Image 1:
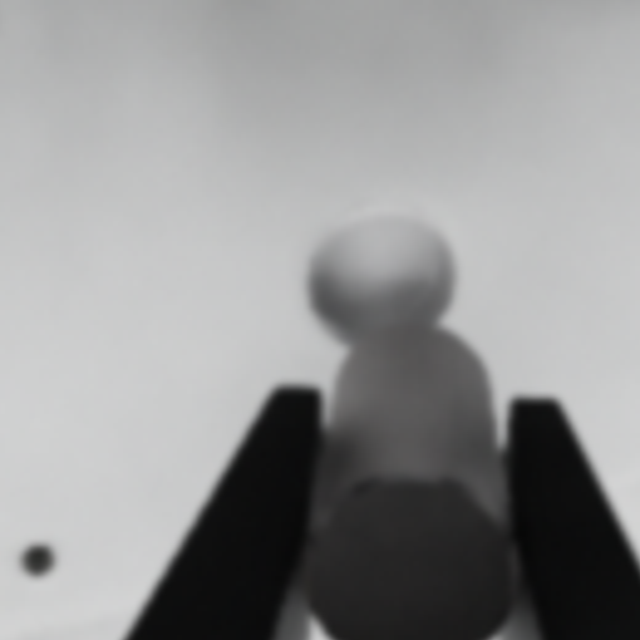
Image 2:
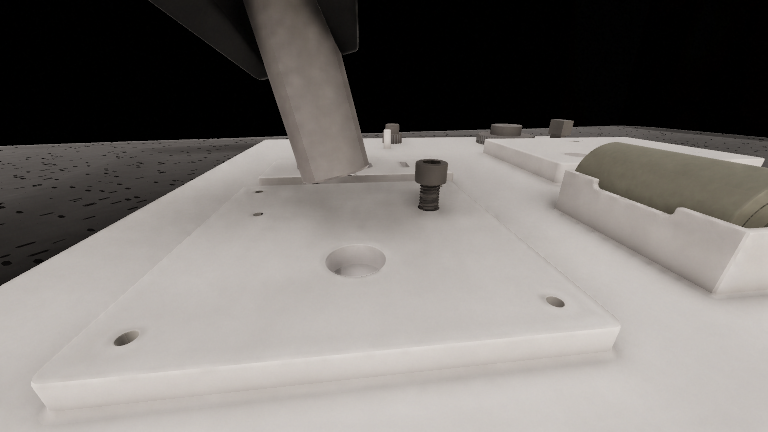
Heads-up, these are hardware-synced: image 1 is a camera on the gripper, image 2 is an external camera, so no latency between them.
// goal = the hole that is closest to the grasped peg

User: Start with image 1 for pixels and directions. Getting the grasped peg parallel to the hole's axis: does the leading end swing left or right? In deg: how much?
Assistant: 14° left
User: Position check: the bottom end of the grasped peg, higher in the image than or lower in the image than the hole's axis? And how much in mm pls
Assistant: 4.4 mm lower
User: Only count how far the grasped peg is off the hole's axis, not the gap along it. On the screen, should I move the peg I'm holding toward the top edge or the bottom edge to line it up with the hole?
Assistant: top
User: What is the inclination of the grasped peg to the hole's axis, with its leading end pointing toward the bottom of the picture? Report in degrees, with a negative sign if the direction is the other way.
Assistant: 5
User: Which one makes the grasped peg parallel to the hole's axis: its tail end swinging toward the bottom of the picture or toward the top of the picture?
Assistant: Down
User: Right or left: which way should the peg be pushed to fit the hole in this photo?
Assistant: It should be pushed to the right.
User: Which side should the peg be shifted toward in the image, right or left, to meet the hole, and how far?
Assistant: Right, 3.0 mm
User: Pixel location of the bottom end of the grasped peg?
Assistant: (412,398)
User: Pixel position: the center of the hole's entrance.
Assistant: (382,280)
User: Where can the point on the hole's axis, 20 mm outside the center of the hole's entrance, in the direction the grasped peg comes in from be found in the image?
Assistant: (426,335)
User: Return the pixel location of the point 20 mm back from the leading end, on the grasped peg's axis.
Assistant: (411,458)
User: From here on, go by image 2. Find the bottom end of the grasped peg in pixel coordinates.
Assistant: (336,174)
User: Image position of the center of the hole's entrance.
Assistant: (355,258)
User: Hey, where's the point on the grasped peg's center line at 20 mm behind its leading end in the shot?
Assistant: (311,85)
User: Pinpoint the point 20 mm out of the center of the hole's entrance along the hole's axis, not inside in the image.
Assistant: (353,193)
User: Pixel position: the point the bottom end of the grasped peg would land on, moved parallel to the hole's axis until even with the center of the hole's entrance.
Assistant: (342,267)
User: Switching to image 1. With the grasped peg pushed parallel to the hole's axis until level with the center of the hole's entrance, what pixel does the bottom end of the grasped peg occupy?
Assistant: (357,319)
